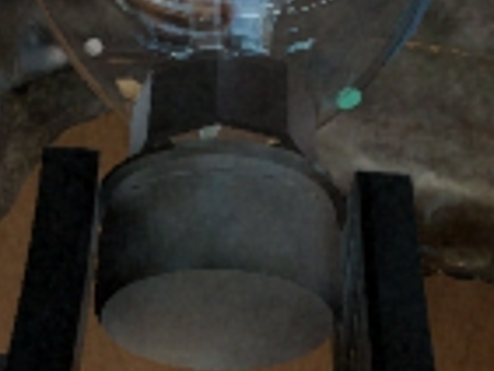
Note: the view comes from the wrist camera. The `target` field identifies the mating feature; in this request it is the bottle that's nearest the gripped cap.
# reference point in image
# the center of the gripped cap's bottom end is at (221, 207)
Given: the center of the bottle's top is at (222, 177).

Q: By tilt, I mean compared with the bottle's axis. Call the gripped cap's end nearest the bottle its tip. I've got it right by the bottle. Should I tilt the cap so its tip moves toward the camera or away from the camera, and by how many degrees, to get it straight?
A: Tip away from the camera, 4°
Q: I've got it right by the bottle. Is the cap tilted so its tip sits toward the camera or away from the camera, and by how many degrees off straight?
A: Tip toward the camera, 4°
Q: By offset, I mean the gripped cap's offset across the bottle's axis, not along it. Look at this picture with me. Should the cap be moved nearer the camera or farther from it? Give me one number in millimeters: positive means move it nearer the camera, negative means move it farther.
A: -4.3 mm
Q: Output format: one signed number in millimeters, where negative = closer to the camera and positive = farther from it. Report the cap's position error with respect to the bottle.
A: -4.3
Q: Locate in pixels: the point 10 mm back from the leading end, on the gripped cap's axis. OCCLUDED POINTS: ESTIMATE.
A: (219, 280)
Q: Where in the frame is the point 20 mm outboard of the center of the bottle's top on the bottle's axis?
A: (218, 313)
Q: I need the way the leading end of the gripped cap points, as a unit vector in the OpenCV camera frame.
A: [0.01, -0.83, 0.56]
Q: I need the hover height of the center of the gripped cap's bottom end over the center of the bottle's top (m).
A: 0.0077 m
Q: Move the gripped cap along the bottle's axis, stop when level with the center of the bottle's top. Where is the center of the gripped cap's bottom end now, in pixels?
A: (222, 156)
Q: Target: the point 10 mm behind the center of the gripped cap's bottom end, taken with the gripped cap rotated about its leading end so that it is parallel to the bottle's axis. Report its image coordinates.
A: (219, 277)
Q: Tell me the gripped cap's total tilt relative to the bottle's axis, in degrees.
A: 4 degrees
